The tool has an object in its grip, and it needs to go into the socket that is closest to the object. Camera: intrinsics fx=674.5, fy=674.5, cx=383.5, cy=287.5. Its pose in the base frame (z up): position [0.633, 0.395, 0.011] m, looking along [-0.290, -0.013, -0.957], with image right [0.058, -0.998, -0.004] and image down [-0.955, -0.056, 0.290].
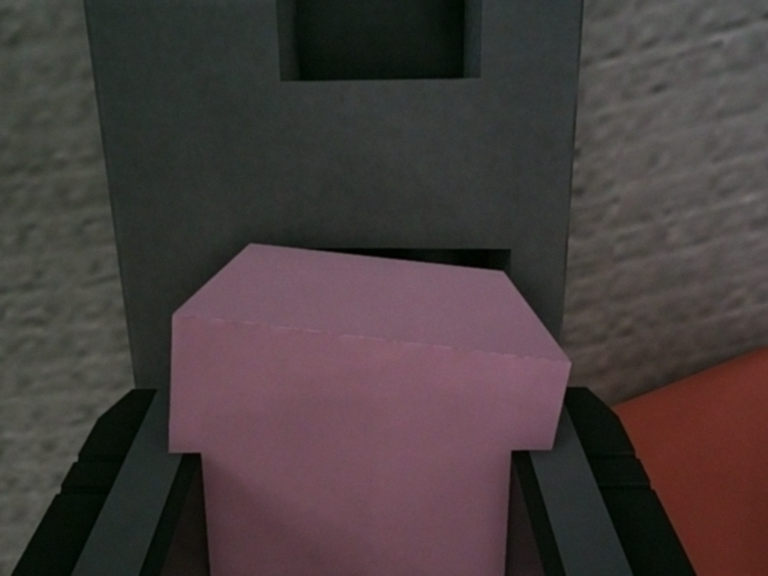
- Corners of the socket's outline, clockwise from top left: (251, 249), (514, 245), (504, 478), (268, 481)
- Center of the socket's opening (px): (385, 370)

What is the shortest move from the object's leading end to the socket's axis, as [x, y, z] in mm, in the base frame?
[-0.6, -2.8, 0.0]

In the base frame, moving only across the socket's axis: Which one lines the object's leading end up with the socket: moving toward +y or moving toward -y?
-y

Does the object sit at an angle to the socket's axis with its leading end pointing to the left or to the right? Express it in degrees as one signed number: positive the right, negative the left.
-0.9

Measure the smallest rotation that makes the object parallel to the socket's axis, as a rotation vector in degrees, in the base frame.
[-1, -2, 0]
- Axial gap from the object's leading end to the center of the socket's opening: 4.5 mm
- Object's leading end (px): (365, 377)

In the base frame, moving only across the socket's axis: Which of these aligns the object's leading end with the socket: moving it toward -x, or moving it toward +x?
-x

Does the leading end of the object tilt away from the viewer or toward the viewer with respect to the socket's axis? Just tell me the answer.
Away

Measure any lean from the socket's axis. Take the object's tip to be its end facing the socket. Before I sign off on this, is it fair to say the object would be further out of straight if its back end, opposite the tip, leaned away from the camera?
No
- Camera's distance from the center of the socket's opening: 10.1 cm
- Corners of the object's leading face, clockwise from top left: (250, 242), (506, 270), (469, 498), (235, 477)

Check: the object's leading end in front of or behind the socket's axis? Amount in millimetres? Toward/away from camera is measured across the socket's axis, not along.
0.7 mm in front

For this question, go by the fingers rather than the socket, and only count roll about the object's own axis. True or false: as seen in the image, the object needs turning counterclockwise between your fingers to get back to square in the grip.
True

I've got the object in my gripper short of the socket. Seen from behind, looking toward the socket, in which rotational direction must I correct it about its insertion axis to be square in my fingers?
Counter-clockwise

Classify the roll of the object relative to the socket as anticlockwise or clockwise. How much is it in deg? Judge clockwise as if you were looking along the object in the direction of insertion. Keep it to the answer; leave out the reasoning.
7.3 deg clockwise

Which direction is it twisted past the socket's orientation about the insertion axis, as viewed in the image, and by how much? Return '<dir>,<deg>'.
clockwise,7.3

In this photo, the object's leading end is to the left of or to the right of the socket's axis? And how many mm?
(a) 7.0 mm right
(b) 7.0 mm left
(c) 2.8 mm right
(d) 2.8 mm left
d

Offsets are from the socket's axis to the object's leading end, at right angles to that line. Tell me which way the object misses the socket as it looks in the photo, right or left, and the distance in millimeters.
Left, 2.8 millimeters
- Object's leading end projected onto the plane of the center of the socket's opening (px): (366, 365)
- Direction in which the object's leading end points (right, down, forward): [-0.01, -0.26, 0.97]
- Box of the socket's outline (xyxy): [251, 245, 514, 481]
